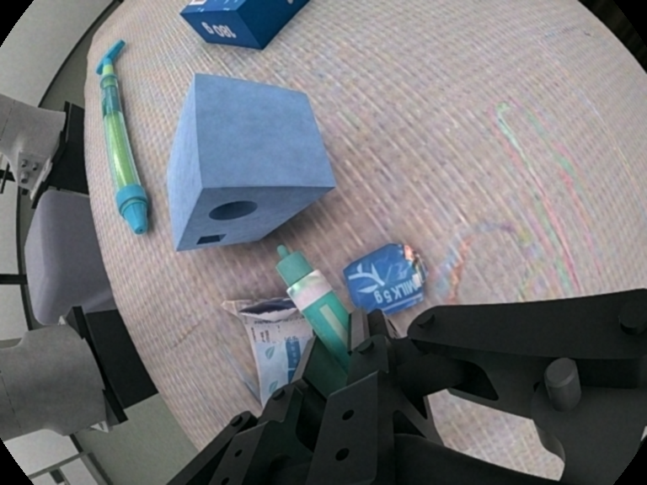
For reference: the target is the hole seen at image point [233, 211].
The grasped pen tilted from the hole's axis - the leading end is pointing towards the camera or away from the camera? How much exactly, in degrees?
away, 8 deg
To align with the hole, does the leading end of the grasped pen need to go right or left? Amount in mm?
left, 16.6 mm
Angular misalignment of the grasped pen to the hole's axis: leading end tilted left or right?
left
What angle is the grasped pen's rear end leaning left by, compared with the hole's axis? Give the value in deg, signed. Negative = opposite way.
-18
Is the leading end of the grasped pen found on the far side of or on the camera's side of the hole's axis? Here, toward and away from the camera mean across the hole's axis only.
far side
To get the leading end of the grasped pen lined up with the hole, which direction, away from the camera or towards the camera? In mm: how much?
towards, 9.0 mm
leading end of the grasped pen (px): [279, 245]
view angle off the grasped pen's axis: 74 deg
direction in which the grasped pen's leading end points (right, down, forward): [-0.57, -0.80, 0.18]
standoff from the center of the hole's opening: 18.0 mm
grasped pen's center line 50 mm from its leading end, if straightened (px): [308, 351]
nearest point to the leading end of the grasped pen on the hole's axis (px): [241, 251]
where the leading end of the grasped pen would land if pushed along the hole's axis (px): [270, 209]
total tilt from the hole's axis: 20 deg
